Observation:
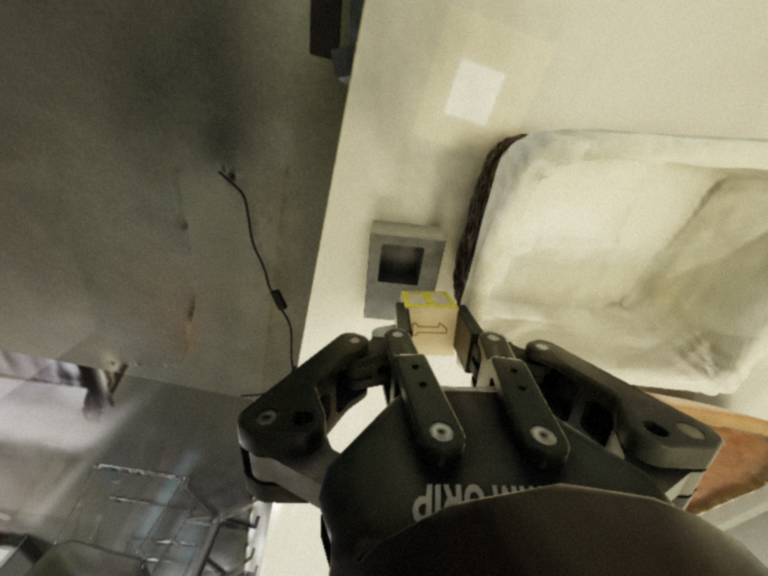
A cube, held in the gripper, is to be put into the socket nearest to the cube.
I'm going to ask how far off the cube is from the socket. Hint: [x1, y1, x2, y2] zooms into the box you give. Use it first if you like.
[360, 230, 520, 390]
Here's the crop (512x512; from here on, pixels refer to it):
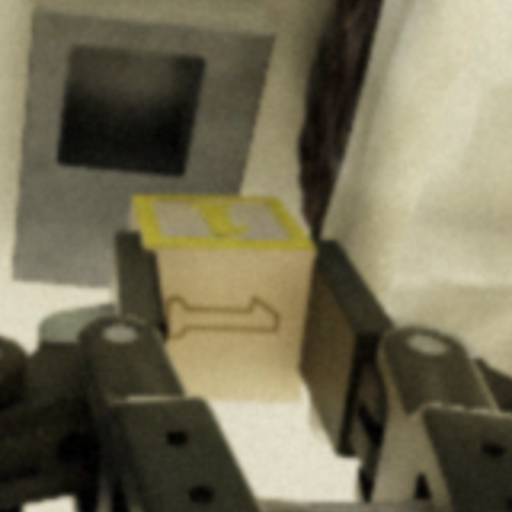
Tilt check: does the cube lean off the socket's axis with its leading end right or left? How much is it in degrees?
3° left
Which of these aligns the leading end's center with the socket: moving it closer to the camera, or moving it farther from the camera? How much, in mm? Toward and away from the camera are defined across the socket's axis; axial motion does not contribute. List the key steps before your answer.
Leading end at (200, 264), socket at (129, 113)
Gap along the axis ≈ 37.2 mm
Pushed straight in, it lands at (187, 174)
Its miss has a component of 66.9 px farther from the camera
Scale that way ≈ 3.7 px/mm
Offset = 66.9 / 3.7 = 18.1 mm
So: 18.1 mm closer
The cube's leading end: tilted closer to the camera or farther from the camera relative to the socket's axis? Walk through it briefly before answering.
Leading end at (200, 264)
30 mm back along its center line: (222, 327)
If it were straight, that would be at (215, 362)
The difference has a component of 30.2 px closer to the camera
At about 4.31 px/mm, that's 30.2 / 4.31 = 7.0 mm
Its back end leans asin(7.0 / 30) = 13° that way, so its leading end points farther from the camera
So: farther
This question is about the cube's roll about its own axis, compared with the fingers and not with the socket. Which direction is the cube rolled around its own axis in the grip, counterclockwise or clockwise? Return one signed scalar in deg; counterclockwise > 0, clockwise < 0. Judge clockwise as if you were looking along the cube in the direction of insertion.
1
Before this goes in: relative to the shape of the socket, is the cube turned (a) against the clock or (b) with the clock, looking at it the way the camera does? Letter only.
a
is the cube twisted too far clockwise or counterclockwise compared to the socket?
counterclockwise
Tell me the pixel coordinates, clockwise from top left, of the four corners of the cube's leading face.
(130, 192), (279, 195), (267, 332), (125, 330)
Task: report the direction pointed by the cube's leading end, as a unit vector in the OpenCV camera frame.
[0.00, -0.29, 0.96]
